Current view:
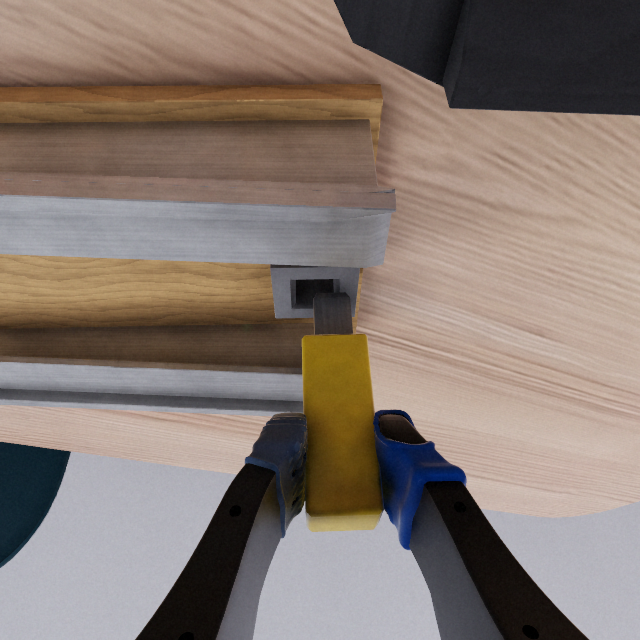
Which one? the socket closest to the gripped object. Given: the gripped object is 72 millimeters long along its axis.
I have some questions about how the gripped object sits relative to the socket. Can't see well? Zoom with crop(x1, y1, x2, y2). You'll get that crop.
crop(240, 250, 410, 420)
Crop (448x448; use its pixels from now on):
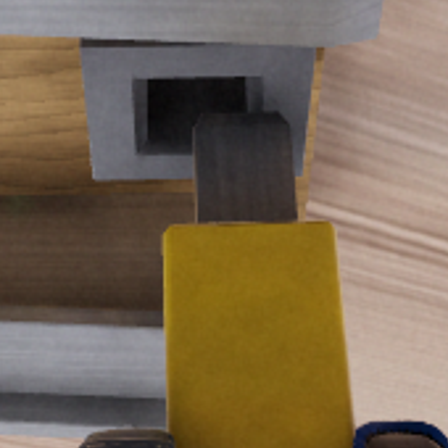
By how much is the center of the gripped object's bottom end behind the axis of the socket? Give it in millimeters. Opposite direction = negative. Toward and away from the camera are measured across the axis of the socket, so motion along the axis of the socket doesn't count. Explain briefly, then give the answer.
Leading end at (239, 133), socket at (198, 117)
Gap along the axis ≈ 0.3 mm
Pushed straight in, it lands at (239, 131)
Its miss has a component of 15.9 px away from the viewer
Scale that way ≈ 4.68 px/mm
Offset = 15.9 / 4.68 = 3.4 mm
So: 3.4
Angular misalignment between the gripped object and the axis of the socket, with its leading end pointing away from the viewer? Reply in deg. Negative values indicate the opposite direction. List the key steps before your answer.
If it were straight, the gripped object would be seen about 54° from end-on
It's seen about 55° from end-on
Its back end leans 55 - 54 = 1° away from the viewer, so its leading end points toward the viewer
So: -1
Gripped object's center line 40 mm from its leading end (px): (256, 425)
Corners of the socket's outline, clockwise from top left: (136, 81), (260, 79), (256, 150), (140, 152)
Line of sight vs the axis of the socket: 53°
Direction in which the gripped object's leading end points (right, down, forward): [-0.04, -0.84, 0.54]
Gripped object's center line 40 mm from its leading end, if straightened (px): (253, 422)
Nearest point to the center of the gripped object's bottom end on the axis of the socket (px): (198, 119)
